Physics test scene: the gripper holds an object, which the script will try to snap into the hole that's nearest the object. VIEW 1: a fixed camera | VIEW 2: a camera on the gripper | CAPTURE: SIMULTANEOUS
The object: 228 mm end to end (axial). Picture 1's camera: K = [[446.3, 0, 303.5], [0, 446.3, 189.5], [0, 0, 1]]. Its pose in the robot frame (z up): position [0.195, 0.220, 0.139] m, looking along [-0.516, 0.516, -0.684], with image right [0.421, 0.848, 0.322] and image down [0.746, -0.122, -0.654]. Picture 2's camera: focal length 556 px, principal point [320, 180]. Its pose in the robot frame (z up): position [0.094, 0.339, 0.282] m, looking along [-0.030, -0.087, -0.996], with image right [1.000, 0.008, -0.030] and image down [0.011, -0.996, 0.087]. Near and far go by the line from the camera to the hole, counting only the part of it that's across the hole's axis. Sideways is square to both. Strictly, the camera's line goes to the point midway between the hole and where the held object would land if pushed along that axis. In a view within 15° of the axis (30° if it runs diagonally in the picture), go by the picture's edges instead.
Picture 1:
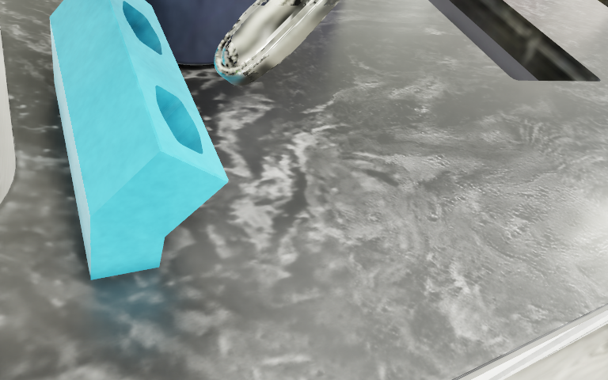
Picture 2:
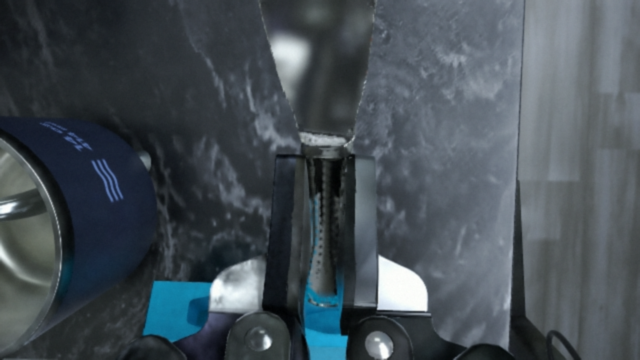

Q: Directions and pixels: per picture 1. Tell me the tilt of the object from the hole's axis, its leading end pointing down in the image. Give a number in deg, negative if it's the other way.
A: -1

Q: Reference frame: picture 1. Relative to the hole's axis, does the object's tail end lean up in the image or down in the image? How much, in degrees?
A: Down, 1°

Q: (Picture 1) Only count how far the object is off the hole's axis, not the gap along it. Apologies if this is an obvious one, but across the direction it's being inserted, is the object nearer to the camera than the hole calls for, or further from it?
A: further

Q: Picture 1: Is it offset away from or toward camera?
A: Away
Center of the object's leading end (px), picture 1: [221, 74]
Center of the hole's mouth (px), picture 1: [178, 118]
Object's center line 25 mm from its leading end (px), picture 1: [285, 15]
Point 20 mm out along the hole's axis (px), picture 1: [225, 73]
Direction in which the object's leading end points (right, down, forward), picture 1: [-0.76, 0.60, 0.26]
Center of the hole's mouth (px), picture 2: [333, 316]
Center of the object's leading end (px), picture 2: [327, 299]
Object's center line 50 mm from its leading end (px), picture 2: [327, 250]
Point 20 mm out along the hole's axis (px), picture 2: [333, 301]
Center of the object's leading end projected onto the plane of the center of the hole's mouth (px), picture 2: [327, 312]
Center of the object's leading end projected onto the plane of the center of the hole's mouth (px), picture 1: [180, 115]

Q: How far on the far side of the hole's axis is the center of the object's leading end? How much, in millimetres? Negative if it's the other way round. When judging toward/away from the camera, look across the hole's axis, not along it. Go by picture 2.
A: 1.6

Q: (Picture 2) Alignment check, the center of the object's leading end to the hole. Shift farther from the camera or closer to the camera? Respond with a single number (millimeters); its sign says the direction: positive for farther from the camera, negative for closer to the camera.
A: -1.6
